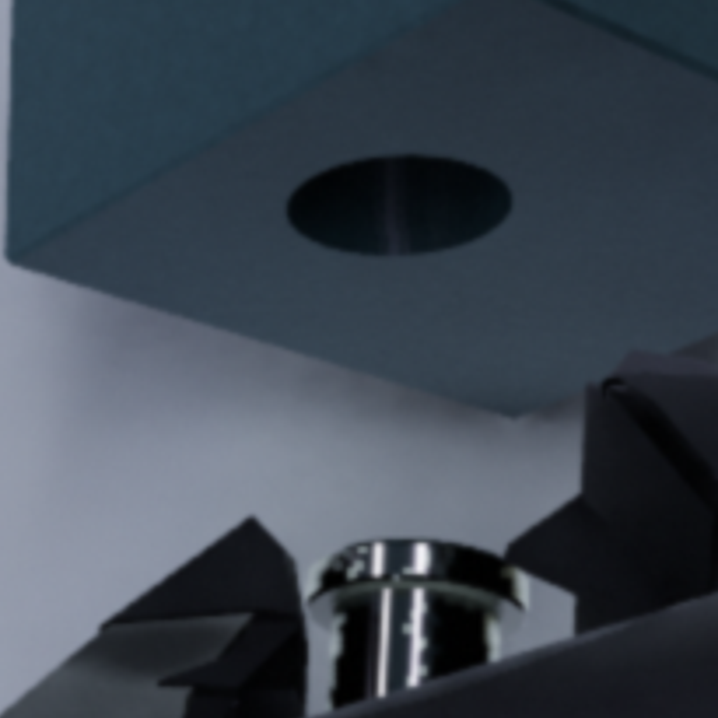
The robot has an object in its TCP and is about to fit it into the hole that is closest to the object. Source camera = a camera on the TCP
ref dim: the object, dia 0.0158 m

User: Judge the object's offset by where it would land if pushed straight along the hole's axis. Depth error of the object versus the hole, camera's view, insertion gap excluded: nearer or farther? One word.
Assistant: nearer

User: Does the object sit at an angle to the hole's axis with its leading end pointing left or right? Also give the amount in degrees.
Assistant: right, 5°

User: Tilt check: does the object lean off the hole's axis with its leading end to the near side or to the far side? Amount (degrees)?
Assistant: far side, 1°

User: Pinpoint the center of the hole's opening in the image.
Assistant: (399, 207)

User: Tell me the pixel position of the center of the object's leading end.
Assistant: (418, 575)

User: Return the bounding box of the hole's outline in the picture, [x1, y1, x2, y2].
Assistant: [287, 155, 512, 255]

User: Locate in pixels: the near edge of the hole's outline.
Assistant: (396, 155)

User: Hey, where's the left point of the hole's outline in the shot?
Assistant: (286, 213)

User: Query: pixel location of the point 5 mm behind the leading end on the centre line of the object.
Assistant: (415, 643)

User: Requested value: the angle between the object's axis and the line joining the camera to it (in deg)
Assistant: 71°

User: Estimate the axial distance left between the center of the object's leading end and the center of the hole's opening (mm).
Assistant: 33.0 mm

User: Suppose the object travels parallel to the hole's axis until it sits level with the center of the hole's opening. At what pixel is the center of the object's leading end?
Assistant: (397, 164)
